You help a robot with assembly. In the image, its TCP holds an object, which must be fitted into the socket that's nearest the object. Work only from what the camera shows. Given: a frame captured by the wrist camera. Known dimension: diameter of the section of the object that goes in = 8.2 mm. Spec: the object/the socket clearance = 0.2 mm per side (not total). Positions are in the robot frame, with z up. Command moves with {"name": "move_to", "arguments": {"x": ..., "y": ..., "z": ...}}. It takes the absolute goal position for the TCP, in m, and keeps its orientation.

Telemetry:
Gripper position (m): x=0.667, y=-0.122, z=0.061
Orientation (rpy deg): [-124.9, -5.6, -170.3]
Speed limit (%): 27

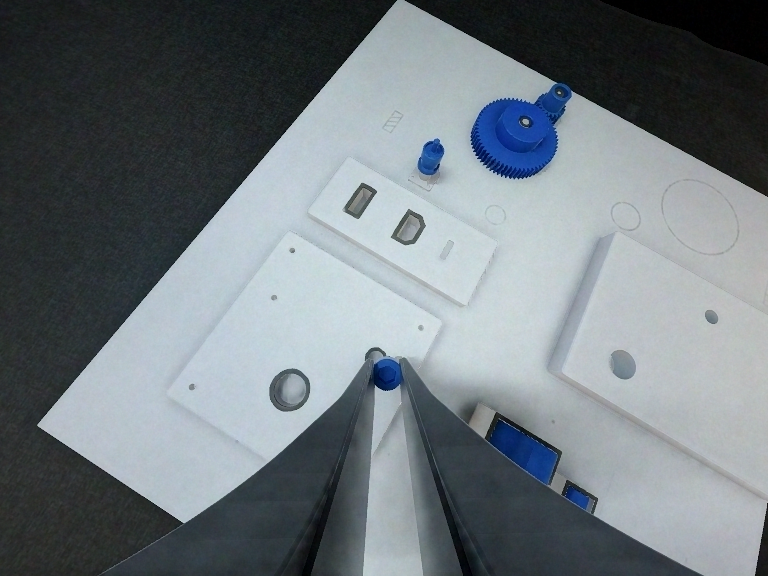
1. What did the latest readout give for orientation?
[-124.9, -5.6, -170.3]
